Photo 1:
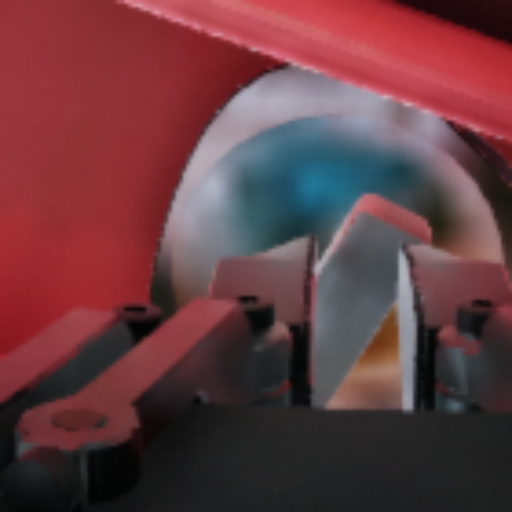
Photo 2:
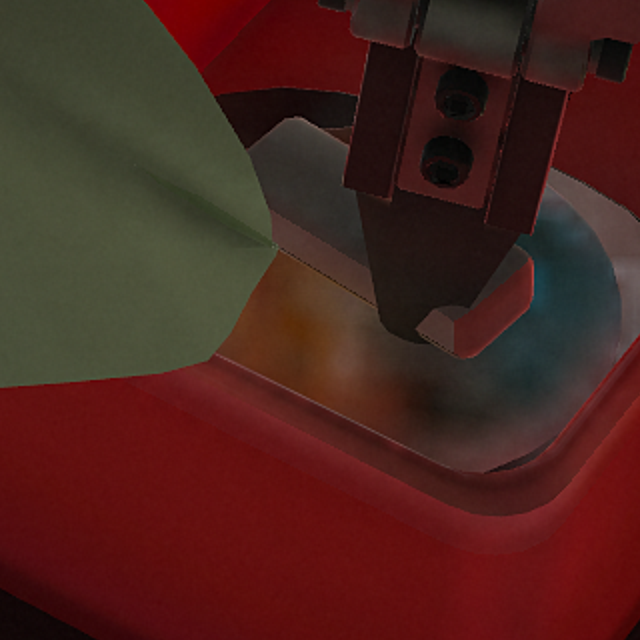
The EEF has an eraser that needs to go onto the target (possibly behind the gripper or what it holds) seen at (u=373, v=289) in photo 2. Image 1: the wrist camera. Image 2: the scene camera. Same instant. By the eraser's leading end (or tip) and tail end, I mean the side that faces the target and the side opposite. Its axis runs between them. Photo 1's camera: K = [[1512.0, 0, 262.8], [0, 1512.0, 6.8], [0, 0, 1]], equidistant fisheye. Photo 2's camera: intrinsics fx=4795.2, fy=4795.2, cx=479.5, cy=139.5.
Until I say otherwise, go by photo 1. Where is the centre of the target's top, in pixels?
[346, 283]
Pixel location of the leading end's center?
[343, 290]
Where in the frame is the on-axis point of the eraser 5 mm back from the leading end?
[343, 305]
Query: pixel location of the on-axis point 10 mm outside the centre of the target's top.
[345, 309]
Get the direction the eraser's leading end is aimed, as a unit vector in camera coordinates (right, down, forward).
[0.07, -0.29, 0.95]
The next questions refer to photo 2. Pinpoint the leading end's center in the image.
[378, 264]
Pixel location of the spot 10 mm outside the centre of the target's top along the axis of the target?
[377, 227]
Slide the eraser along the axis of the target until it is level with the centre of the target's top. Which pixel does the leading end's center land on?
[376, 288]
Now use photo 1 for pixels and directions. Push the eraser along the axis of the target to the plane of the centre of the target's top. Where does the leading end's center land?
[344, 281]
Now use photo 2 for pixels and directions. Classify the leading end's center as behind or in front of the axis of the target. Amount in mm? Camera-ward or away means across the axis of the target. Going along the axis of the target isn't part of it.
0 mm
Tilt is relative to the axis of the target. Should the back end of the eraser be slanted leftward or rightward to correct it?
It should be slanted rightward.
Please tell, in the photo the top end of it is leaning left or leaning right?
left
